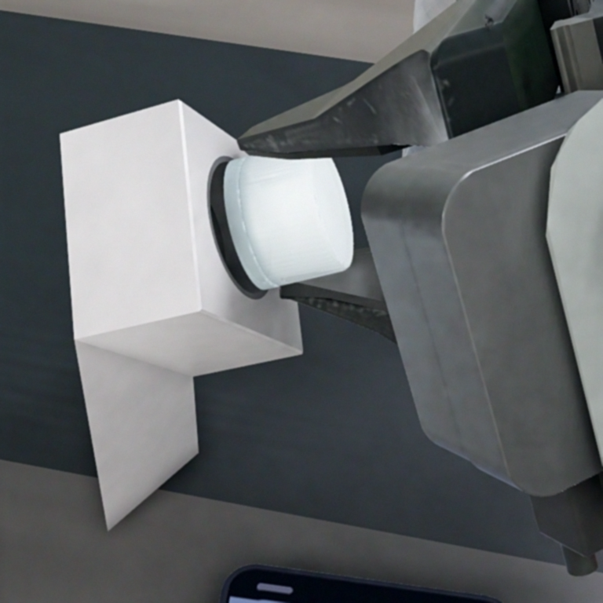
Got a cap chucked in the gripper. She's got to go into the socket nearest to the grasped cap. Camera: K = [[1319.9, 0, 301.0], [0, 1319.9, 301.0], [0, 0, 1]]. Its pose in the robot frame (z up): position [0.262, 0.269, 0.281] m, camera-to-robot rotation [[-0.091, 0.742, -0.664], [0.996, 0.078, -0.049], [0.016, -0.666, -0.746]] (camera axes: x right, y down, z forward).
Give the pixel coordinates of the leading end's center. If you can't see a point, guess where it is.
(250, 224)

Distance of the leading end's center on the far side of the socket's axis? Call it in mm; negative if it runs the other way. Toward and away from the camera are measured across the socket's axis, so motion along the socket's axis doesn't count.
-1.9

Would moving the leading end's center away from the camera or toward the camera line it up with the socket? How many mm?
Away, 1.9 mm

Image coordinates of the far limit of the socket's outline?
(266, 221)

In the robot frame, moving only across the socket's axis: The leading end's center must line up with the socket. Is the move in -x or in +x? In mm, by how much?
-x, 1.3 mm

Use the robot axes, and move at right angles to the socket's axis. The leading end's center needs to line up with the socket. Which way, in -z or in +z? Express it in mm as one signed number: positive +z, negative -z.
-1.3

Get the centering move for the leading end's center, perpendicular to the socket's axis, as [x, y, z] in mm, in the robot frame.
[-1.3, 0.6, -1.3]

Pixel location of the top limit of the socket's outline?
(224, 159)

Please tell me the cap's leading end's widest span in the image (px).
134 px

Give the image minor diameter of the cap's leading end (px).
40 px

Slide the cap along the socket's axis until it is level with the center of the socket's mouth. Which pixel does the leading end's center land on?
(238, 227)

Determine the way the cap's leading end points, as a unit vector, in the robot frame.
[0.06, -0.93, -0.36]

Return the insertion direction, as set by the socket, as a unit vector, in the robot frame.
[0.00, -0.91, -0.41]

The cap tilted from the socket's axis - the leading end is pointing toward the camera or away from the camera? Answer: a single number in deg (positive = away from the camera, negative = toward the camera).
-5

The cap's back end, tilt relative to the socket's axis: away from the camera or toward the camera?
Away

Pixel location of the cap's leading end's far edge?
(268, 220)

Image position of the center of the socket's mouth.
(241, 227)
